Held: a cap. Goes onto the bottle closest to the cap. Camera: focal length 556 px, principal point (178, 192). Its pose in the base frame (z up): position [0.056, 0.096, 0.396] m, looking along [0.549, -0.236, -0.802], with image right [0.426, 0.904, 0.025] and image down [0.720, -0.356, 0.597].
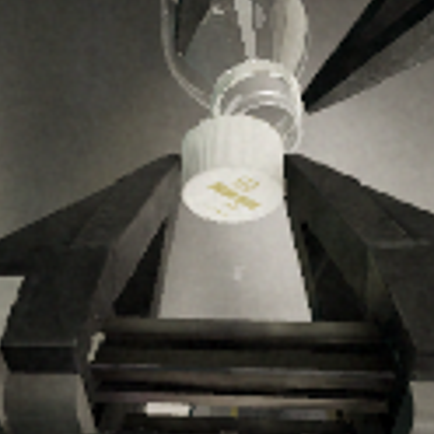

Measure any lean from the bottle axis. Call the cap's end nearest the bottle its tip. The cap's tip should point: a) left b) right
a
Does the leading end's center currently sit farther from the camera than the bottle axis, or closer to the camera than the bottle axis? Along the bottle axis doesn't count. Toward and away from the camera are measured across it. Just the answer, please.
closer
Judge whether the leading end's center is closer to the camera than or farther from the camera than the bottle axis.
closer
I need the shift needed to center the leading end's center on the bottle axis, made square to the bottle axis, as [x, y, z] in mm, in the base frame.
[6.8, 9.7, 0.0]
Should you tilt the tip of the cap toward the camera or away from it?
away
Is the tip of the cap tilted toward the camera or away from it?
toward
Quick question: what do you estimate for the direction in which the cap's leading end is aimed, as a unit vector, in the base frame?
[-0.27, 0.21, -0.94]
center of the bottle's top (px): (264, 135)
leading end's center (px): (231, 147)
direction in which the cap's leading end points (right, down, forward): [0.05, -0.83, 0.56]
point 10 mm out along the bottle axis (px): (269, 151)
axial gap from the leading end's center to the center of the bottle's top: 10.3 mm
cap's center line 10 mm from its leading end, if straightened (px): (235, 165)
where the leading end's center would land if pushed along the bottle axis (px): (228, 130)
